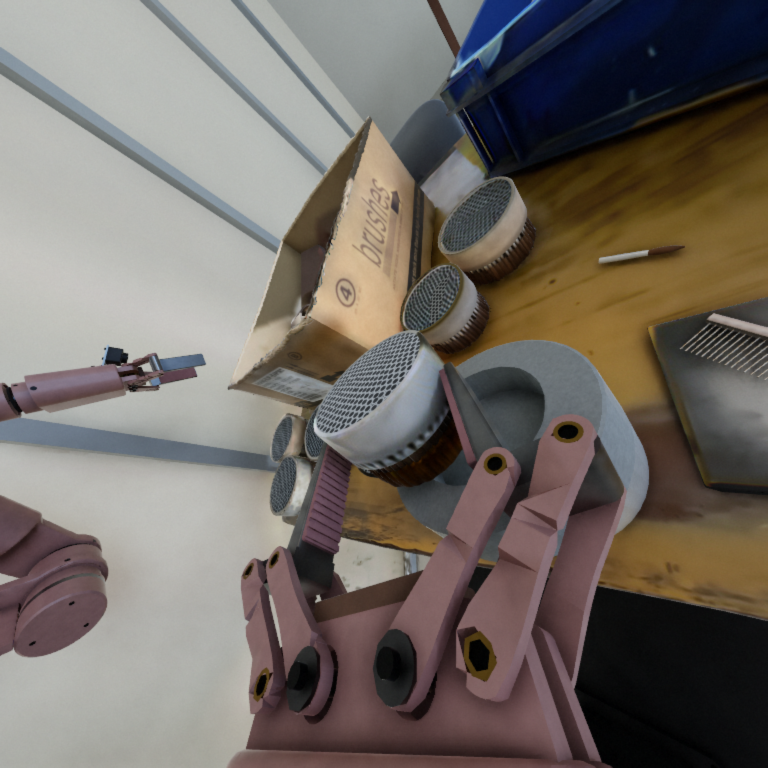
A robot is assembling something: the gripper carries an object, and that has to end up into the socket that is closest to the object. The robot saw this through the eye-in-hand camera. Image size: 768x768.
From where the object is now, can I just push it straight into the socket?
No. Swing the object's back end 5° down in the image and 4° away from the camera, pivoting on its leading end. Shift the object 29 mm up in the image and 21 mm toward the camera. Then guide it straight in.
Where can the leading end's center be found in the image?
x=420, y=435
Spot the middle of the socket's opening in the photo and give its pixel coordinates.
x=470, y=419
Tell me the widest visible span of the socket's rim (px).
145
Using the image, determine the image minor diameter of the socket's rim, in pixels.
97
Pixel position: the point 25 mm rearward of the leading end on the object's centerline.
x=397, y=412
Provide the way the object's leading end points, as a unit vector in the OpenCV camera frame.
[0.63, 0.67, 0.40]
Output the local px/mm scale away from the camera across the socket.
1.1
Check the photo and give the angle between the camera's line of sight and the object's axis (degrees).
52
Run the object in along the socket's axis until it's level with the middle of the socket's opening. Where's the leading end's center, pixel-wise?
x=424, y=439
